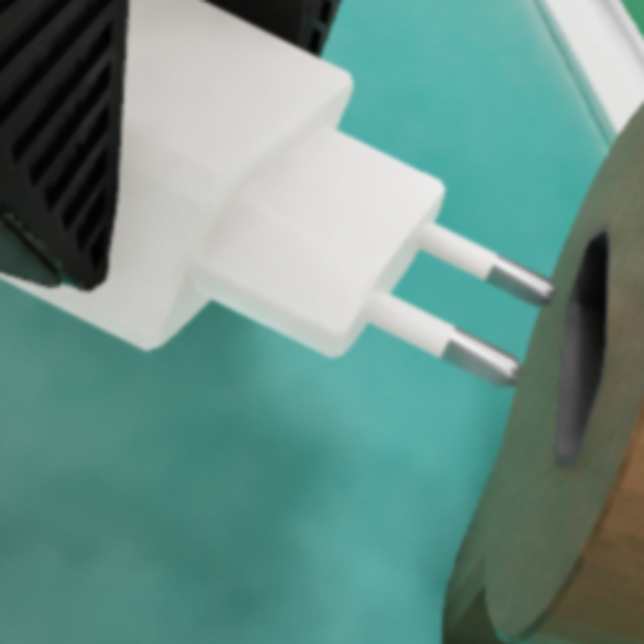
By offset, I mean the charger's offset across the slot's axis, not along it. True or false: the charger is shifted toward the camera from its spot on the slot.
False

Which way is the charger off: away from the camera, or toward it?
away

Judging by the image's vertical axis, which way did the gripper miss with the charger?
Down

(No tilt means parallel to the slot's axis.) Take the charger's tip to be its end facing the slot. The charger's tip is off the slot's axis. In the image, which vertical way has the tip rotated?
Down

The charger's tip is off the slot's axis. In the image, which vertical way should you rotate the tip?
Up

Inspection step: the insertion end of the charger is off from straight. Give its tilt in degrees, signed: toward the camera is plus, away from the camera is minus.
10°

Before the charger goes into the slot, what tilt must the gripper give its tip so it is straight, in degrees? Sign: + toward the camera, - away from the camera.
-10°

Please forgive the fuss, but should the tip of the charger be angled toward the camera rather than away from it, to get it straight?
No
